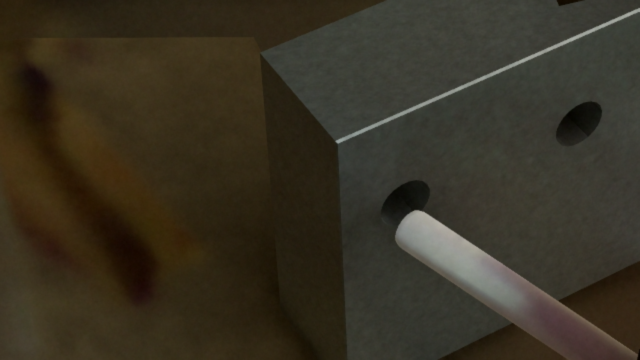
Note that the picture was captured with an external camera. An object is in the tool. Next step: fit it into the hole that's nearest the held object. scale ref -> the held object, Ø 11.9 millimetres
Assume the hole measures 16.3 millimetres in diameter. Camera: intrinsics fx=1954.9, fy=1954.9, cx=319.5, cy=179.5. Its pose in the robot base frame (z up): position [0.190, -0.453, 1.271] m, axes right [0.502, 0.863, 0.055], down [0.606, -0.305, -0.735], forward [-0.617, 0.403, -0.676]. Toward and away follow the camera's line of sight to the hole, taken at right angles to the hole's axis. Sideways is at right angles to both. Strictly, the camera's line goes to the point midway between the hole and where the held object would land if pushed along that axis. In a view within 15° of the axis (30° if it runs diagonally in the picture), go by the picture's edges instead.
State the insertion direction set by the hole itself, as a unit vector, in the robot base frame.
[-1.00, 0.00, 0.00]
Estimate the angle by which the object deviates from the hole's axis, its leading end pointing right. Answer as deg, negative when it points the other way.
-14
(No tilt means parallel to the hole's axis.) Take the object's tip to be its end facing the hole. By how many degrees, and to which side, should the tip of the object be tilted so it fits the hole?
14° to the right
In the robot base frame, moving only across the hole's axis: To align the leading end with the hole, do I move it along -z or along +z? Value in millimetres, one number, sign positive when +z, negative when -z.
-2.5
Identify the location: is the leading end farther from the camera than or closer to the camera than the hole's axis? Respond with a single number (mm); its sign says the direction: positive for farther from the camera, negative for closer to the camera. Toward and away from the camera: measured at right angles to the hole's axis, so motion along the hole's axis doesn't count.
-5.4
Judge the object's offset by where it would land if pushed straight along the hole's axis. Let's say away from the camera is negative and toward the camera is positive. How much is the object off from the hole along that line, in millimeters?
+5.4 mm
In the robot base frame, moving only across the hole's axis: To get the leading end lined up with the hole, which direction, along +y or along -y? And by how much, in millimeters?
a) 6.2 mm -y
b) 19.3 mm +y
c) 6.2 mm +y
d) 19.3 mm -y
c
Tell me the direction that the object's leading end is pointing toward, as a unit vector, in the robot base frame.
[-0.97, -0.24, -0.06]
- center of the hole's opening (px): (405, 203)
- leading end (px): (407, 226)
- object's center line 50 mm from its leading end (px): (544, 317)
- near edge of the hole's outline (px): (394, 189)
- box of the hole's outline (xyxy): [380, 180, 429, 225]
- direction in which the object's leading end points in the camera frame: [-0.70, -0.47, 0.54]
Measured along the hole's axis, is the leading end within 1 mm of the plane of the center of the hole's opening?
no
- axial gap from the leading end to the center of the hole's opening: 10.4 mm
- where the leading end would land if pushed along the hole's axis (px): (387, 203)
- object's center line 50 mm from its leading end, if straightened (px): (508, 345)
